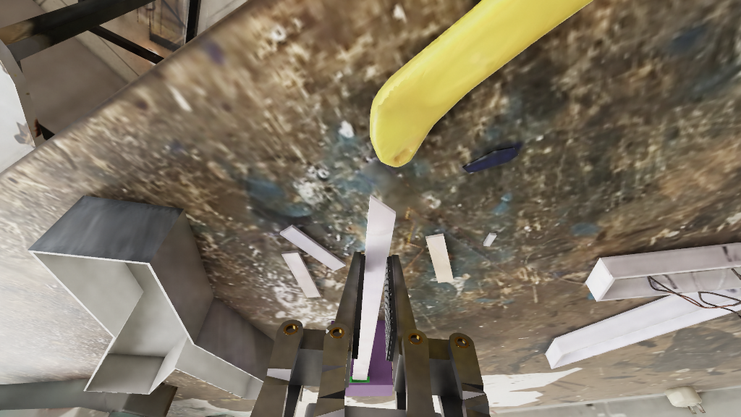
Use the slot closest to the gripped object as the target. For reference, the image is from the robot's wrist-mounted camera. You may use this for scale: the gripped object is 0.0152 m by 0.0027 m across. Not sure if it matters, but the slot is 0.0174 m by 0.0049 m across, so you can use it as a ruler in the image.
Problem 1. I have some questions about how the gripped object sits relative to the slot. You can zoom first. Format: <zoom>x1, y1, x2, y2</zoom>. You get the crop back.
<zoom>310, 317, 410, 417</zoom>
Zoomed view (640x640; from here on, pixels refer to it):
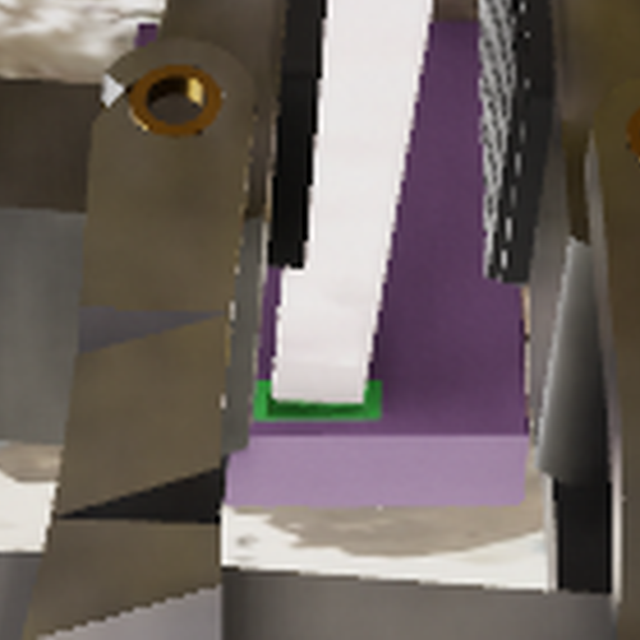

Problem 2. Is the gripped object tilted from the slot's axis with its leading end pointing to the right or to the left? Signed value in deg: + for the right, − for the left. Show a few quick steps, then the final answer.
Leading end at [317, 392]
50 mm back along its center line: [334, 265]
If it were straight, that would be at [302, 287]
The difference has a component of 34.6 px to the right
At about 6.6 px/mm, that's 34.6 / 6.6 = 5.2 mm
Its rear end leans asin(5.2 / 50) = 6° that way, so its leading end points to the left
So: -6

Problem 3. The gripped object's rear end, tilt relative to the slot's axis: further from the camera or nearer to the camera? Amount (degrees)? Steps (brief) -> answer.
Leading end at [317, 392]
50 mm back along its center line: [334, 265]
If it were straight, that would be at [302, 287]
The difference has a component of 16.2 px further from the camera
At about 6.96 px/mm, that's 16.2 / 6.96 = 2.3 mm
Its rear end leans asin(2.3 / 50) = 3° that way, so its leading end points nearer to the camera
So: Further, 3 degrees

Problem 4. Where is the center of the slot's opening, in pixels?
[317, 399]

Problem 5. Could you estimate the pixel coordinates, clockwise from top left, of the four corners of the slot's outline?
[267, 384], [368, 383], [368, 415], [266, 415]

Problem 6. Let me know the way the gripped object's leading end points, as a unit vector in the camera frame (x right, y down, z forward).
[-0.08, 0.76, 0.65]

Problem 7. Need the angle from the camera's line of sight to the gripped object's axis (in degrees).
20 degrees

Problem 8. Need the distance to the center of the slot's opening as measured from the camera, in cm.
37.5 cm

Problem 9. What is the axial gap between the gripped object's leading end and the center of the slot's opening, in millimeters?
2.1 mm

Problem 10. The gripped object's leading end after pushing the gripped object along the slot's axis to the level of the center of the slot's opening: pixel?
[317, 396]
